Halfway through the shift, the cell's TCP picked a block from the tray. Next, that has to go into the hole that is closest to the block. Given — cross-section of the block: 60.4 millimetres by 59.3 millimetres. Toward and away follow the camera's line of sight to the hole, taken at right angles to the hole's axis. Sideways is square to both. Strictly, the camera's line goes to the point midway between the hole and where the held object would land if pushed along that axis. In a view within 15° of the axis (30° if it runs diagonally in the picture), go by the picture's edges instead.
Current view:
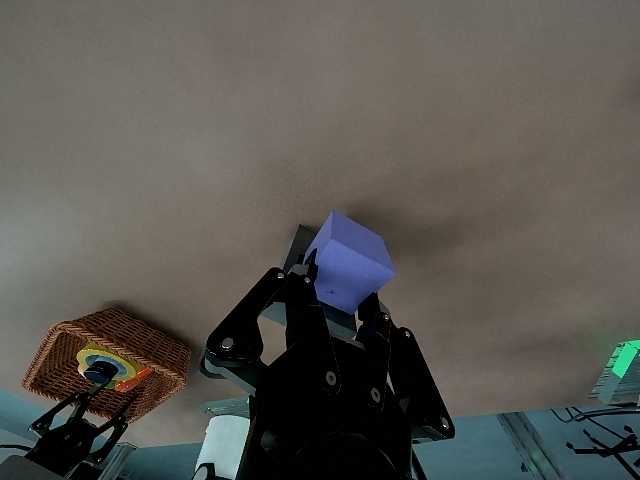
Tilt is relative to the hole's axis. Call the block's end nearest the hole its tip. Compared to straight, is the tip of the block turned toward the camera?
No
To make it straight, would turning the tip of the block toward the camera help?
Yes
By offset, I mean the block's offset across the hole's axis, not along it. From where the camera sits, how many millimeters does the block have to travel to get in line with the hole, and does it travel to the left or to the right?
4.2 mm, to the left
